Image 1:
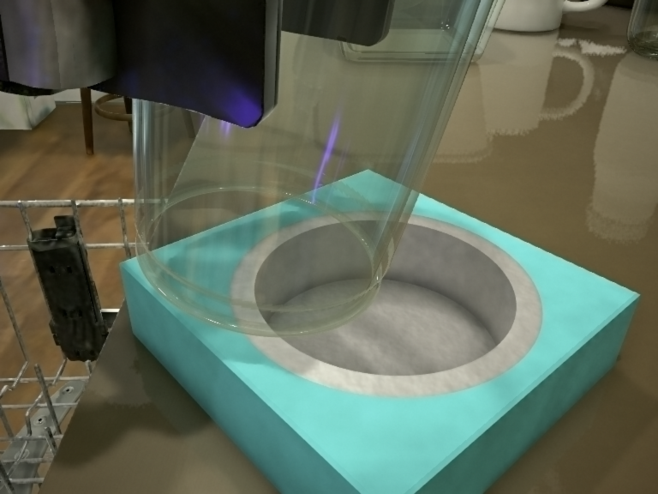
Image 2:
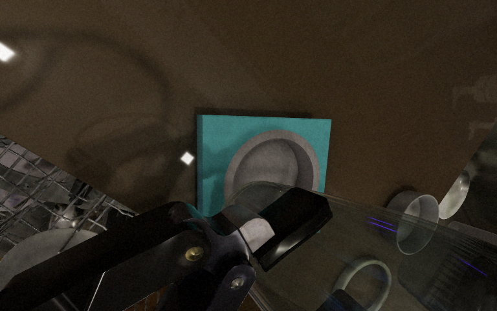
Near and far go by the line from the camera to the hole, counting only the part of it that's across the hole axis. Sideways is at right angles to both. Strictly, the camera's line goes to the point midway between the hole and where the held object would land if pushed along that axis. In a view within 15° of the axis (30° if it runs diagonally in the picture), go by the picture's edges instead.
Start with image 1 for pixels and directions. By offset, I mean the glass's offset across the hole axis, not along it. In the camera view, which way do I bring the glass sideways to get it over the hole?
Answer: To the right

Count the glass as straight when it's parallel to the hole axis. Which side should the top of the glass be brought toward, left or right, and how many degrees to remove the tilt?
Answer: Left, 11°

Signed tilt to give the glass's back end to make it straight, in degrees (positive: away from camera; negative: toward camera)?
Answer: +3°

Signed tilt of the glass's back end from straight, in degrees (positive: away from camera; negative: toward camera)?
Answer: -3°

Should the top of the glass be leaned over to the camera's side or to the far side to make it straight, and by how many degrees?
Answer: To the far side, 3 degrees.

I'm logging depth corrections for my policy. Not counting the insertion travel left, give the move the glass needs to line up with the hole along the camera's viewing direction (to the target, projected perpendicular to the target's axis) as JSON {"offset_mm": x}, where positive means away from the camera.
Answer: {"offset_mm": 1.9}
